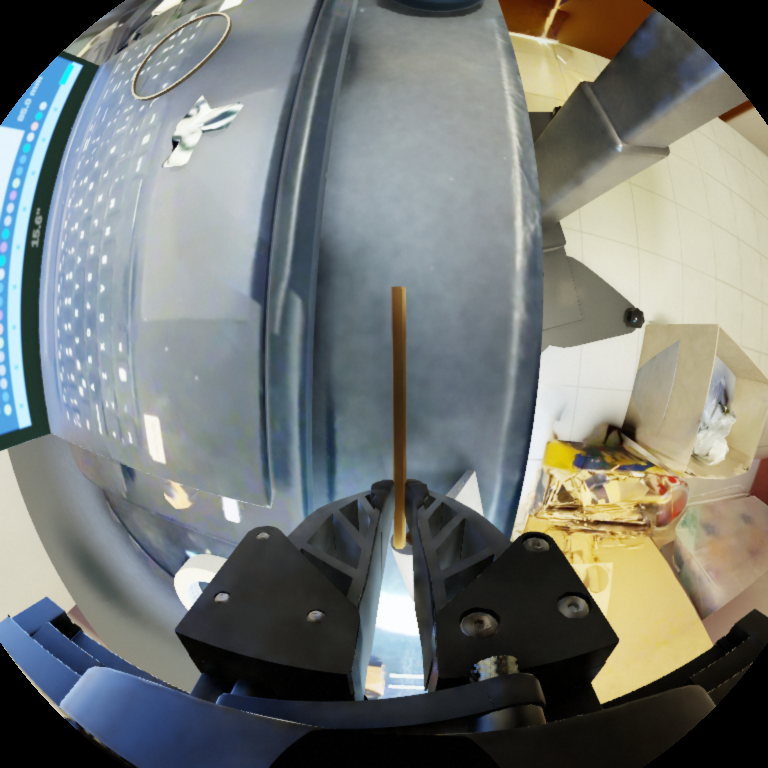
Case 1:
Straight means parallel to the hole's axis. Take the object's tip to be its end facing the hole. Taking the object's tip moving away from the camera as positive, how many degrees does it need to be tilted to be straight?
-3.2°

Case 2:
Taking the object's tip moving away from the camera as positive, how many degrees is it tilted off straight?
3.2°

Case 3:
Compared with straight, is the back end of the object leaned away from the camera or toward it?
Toward the camera

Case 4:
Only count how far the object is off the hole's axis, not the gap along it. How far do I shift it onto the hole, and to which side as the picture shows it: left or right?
8.6 mm to the right

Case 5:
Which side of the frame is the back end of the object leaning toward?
Right

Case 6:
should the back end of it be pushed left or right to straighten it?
left

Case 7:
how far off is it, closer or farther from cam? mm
closer, 6.2 mm
